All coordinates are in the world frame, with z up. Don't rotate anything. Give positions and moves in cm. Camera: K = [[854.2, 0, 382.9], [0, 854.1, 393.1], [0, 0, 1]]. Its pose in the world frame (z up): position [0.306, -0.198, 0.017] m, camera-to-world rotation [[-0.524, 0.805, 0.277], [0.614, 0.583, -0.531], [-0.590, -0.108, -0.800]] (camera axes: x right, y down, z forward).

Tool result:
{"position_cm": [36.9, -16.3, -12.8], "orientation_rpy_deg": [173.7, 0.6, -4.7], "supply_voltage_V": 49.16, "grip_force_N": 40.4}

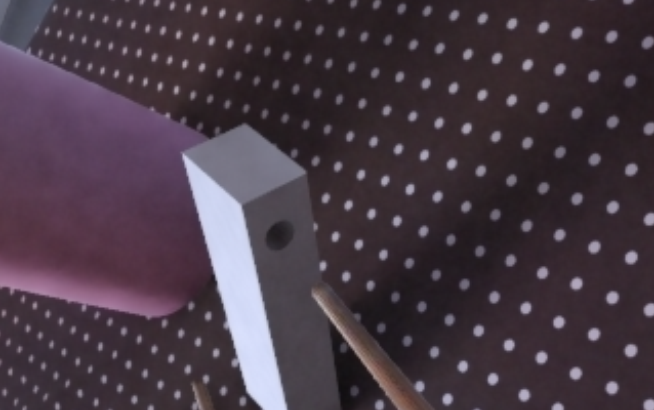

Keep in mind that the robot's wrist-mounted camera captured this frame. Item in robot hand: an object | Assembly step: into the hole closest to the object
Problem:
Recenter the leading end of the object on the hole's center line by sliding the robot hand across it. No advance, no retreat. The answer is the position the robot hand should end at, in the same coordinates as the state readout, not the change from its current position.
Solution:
[36.5, -16.3, -12.8]
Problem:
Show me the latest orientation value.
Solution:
[173.7, 0.6, -4.7]
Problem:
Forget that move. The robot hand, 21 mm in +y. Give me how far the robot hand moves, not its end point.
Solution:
[0.0, 2.1, 0.0]
